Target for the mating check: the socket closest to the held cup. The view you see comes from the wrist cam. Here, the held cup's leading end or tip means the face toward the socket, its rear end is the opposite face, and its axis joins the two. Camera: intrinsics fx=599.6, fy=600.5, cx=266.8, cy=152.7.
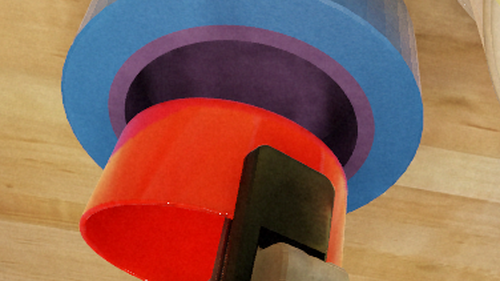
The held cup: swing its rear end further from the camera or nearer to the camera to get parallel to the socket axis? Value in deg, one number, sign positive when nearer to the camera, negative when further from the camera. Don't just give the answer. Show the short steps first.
If it were straight, the held cup would be seen about 51° from end-on
It's seen about 61° from end-on
Its rear end leans 61 - 51 = 10° further from the camera, so its leading end points nearer to the camera
Final answer: 10
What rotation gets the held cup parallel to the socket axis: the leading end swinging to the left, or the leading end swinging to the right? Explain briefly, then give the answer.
Leading end at [237, 158]
30 mm back along its center line: [212, 248]
If it were straight, that would be at [223, 242]
The difference has a component of 10.1 px to the left
At about 3.62 px/mm, that's 10.1 / 3.62 = 2.8 mm
Its rear end leans asin(2.8 / 30) = 5° that way, so its leading end points to the right
Final answer: left
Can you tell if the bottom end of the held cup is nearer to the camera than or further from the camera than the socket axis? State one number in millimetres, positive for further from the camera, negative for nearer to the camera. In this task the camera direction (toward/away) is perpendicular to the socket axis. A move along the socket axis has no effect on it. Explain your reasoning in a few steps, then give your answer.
Leading end at [237, 158], socket at [240, 131]
Gap along the axis ≈ 8.2 mm
Pushed straight in, it lands at [240, 138]
Its miss has a component of 6.4 px further from the camera
Scale that way ≈ 2.11 px/mm
Offset = 6.4 / 2.11 = 3.0 mm
Final answer: 3.0
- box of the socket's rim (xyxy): [124, 40, 357, 199]
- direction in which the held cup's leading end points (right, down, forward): [0.20, -0.84, 0.50]
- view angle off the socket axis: 49 deg
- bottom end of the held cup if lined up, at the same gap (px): [237, 151]
